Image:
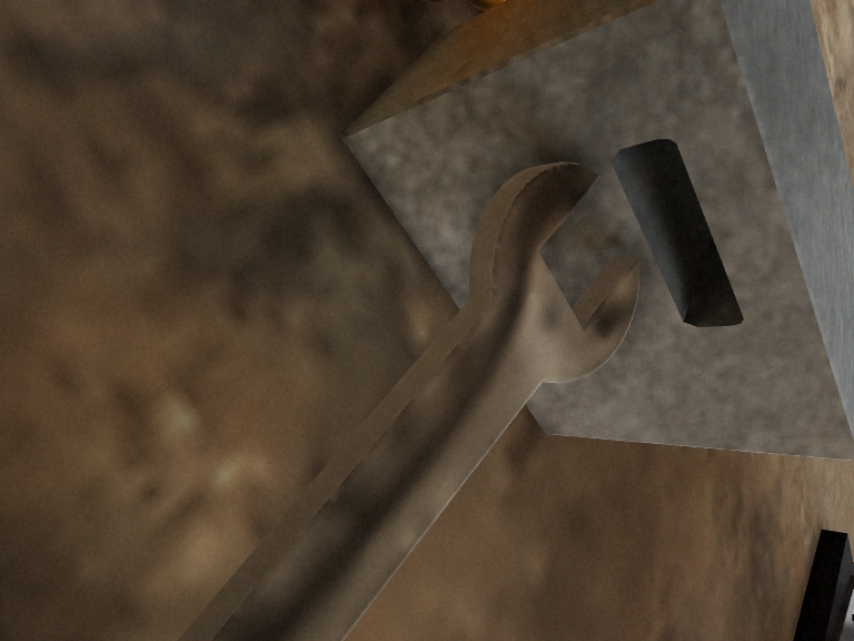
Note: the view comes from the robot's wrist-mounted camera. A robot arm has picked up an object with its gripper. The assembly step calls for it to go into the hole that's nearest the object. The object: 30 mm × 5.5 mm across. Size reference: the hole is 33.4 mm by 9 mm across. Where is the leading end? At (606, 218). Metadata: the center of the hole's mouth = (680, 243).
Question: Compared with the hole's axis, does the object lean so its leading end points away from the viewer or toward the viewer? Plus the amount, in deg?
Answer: 7° toward
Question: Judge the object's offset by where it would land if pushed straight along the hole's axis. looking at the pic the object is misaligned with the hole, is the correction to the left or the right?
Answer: to the right
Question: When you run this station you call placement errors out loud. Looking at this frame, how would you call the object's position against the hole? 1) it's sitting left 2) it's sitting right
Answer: 1
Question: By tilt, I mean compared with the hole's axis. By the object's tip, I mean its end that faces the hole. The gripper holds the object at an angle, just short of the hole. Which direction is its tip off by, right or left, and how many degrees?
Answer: Right, 9 degrees
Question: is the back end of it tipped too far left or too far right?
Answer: left
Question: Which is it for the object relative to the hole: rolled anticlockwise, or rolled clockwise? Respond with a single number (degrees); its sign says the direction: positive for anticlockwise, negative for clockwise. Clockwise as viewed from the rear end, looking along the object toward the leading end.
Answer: +1
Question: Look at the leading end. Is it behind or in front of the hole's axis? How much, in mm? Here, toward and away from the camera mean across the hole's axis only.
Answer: 0.7 mm in front
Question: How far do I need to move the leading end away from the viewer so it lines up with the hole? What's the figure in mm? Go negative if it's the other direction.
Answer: +0.7
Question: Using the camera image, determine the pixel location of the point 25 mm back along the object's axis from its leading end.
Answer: (510, 339)
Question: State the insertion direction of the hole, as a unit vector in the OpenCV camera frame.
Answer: [0.47, -0.70, 0.54]
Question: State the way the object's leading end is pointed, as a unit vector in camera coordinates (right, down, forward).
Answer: [0.61, -0.69, 0.38]
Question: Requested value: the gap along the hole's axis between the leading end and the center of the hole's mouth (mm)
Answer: 1.1
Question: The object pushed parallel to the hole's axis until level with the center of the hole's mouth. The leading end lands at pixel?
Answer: (609, 213)
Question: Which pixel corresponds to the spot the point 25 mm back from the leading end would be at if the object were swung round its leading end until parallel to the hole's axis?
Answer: (543, 342)
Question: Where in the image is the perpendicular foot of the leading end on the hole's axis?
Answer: (678, 248)
